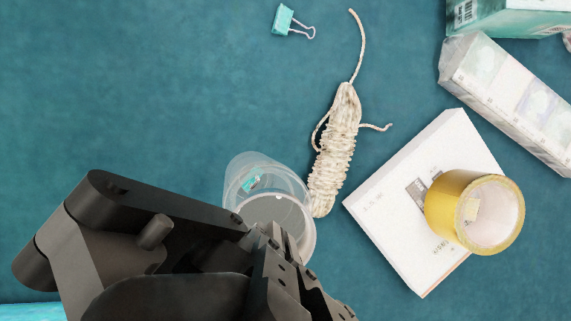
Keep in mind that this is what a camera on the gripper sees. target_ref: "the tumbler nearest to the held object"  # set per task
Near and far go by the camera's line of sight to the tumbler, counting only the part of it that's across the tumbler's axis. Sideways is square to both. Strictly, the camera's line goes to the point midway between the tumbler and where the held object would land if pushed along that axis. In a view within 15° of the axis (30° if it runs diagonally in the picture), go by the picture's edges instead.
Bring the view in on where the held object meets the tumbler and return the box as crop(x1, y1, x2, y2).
crop(180, 110, 360, 290)
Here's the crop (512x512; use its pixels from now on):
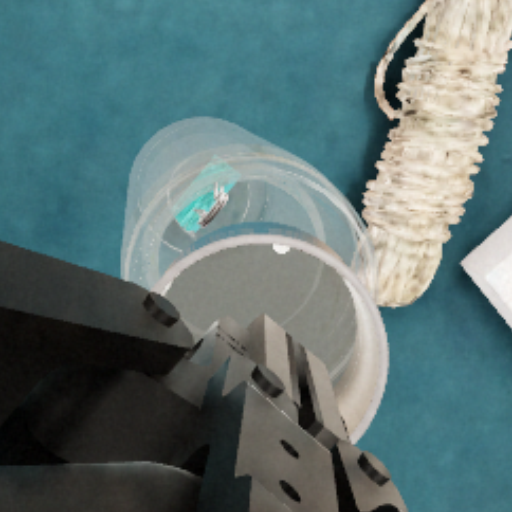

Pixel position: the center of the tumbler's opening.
[257, 290]

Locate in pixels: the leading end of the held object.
[258, 328]

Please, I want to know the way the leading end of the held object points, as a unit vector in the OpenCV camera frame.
[-0.06, -0.09, 0.99]

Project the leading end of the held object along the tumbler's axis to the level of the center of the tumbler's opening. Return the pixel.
[247, 304]

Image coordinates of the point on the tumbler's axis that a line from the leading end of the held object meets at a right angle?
[269, 313]

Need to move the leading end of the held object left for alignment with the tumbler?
No

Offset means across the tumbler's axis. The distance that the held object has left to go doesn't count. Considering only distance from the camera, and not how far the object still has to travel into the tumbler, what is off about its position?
It is too far from the camera

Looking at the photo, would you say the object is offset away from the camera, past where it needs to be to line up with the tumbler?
Yes
